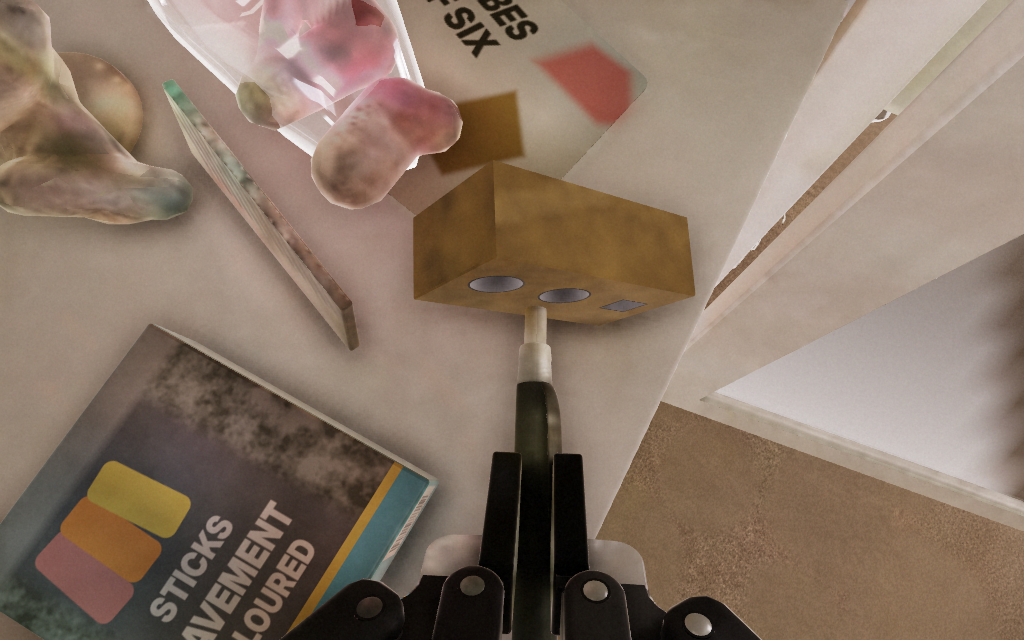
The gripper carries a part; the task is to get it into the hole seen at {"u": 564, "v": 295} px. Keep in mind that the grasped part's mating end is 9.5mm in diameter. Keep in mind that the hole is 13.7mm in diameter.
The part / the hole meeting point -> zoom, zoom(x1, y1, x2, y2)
zoom(450, 260, 620, 430)
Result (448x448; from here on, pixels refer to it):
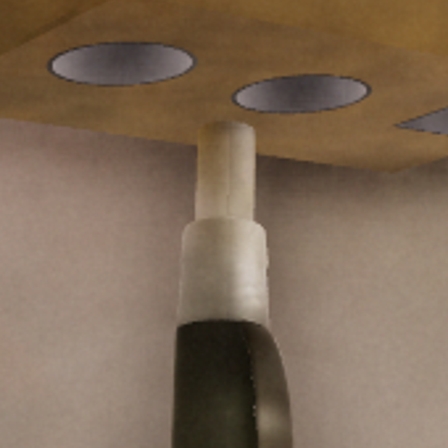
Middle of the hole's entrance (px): [301, 94]
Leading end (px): [226, 129]
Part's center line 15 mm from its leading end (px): [225, 263]
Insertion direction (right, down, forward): [-0.04, -0.97, 0.24]
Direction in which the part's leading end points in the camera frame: [0.02, -0.94, 0.35]
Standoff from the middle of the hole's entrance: 2.3 mm
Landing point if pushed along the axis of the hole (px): [225, 109]
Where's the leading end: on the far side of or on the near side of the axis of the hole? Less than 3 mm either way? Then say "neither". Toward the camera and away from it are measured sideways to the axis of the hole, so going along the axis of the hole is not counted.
Far side
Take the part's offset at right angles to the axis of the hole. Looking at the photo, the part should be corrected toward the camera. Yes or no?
Yes
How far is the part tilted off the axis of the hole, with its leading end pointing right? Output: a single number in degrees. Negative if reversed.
+3
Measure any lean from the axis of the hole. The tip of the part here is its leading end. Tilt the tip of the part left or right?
Left
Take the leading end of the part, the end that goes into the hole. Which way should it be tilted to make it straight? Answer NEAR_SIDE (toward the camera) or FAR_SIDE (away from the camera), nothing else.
NEAR_SIDE
